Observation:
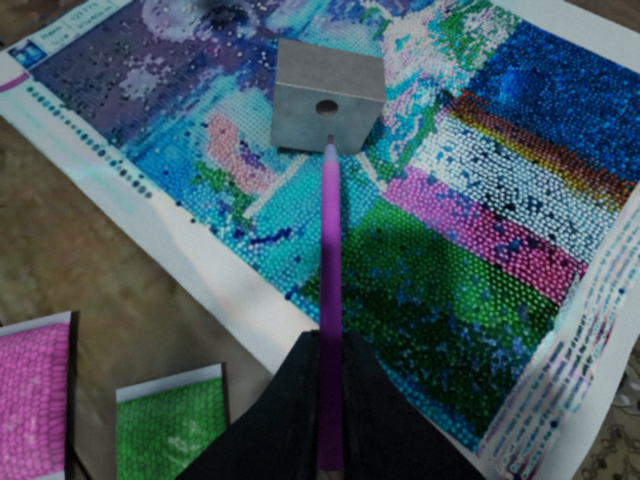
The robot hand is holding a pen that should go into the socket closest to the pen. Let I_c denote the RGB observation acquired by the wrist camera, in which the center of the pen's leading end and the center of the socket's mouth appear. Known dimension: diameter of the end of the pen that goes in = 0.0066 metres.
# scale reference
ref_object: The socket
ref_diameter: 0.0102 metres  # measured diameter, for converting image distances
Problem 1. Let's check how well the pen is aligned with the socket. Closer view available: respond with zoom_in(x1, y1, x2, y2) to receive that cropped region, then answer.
zoom_in(260, 70, 400, 210)
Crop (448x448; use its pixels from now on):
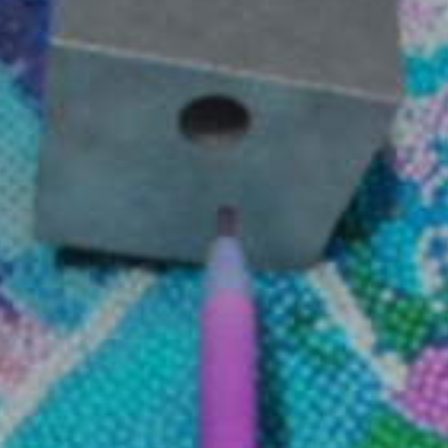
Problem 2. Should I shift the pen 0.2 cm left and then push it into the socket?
No. Swing the pen's back end 6° away from the camera, pivoting on its leading end. Then make that move, and slide it straight in.
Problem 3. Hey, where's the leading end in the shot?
(225, 211)
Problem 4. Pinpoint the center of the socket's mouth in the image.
(214, 122)
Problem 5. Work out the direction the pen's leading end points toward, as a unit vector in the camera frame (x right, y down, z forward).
[0.02, -0.90, 0.43]
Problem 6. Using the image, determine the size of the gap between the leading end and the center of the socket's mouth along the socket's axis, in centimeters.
1.5 cm
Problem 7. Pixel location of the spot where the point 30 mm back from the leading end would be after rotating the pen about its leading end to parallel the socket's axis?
(226, 412)
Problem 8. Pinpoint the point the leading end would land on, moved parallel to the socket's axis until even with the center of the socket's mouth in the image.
(225, 121)
